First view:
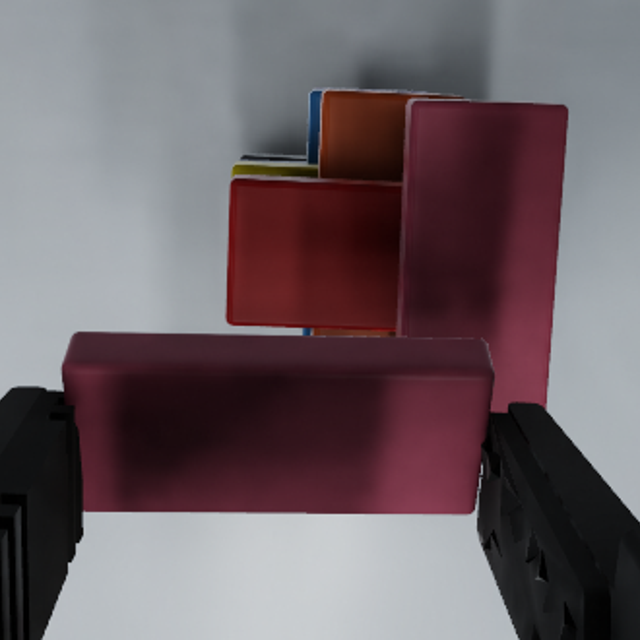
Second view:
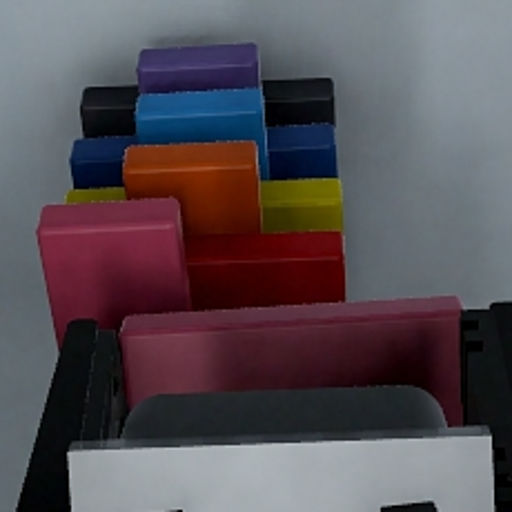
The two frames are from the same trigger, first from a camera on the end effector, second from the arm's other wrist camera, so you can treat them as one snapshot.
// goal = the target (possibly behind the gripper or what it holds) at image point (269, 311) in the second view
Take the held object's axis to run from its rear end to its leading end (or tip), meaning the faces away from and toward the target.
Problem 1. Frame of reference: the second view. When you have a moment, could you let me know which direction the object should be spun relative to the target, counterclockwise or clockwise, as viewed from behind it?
Clockwise
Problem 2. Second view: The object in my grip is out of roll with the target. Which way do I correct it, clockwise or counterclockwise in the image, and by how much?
Clockwise, by 2°.
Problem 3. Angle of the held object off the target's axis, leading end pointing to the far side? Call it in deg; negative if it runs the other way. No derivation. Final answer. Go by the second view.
19
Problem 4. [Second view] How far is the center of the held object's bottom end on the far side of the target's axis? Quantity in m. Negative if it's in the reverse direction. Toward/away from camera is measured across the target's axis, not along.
-0.0117
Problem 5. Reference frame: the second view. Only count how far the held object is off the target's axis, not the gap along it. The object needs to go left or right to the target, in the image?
Left
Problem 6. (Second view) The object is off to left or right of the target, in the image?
Right
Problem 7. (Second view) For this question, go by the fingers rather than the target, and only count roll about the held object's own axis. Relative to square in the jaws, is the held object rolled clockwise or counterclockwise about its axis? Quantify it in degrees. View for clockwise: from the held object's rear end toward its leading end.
Counterclockwise, 1°
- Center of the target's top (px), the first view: [314, 257]
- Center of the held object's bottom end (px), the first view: [280, 406]
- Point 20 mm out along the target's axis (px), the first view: [320, 290]
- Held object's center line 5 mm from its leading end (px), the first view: [279, 435]
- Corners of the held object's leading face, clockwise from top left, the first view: [71, 327], [487, 334], [467, 476], [86, 472]
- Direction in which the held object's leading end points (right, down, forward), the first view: [-0.04, -0.53, 0.85]
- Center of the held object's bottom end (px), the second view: [296, 375]
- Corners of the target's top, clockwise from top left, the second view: [185, 260], [346, 254], [349, 361], [196, 365]
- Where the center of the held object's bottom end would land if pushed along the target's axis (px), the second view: [293, 248]
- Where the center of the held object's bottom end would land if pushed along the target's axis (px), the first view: [279, 341]
